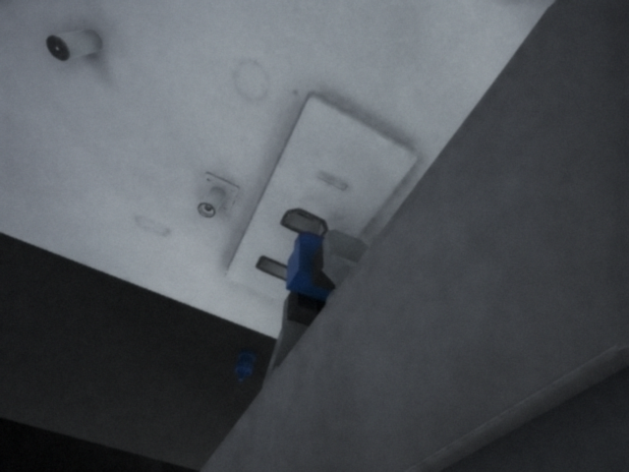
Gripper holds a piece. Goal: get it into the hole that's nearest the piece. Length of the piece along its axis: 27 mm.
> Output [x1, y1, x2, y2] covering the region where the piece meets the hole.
[240, 180, 370, 310]
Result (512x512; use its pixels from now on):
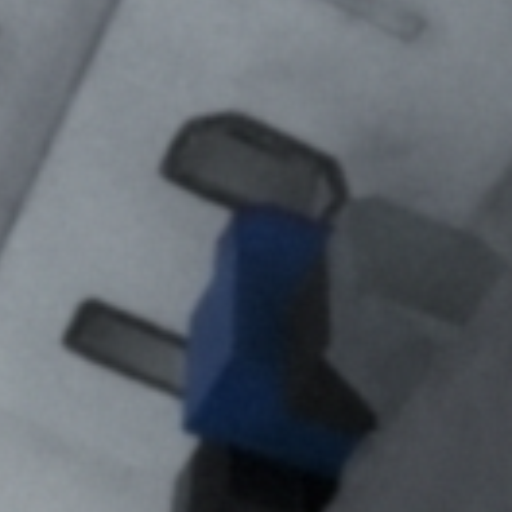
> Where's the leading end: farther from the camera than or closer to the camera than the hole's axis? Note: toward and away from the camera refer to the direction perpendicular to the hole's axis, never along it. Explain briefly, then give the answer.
Leading end at (302, 243), hole at (261, 175)
Gap along the axis ≈ 16.6 mm
Pushed straight in, it lands at (317, 159)
Its miss has a component of 26.5 px closer to the camera
Scale that way ≈ 6.48 px/mm
Offset = 26.5 / 6.48 = 4.1 mm
=> closer
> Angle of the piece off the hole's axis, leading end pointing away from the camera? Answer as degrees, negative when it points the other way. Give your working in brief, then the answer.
Leading end at (302, 243)
20 mm back along its center line: (304, 374)
If it were straight, that would be at (280, 368)
The difference has a component of 2.5 px farther from the camera
At about 7.01 px/mm, that's 2.5 / 7.01 = 0.4 mm
Its tail end leans asin(0.4 / 20) = 1° that way, so its leading end points closer to the camera
=> -1
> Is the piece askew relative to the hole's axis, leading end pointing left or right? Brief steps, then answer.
Leading end at (302, 243)
20 mm back along its center line: (304, 374)
If it were straight, that would be at (280, 368)
The difference has a component of 24.9 px right
At about 9.91 px/mm, that's 24.9 / 9.91 = 2.5 mm
Its tail end leans asin(2.5 / 20) = 7° that way, so its leading end points left
=> left
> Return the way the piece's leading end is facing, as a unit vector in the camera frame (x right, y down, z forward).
[-0.01, -0.65, 0.76]
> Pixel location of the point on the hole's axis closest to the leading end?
(242, 259)
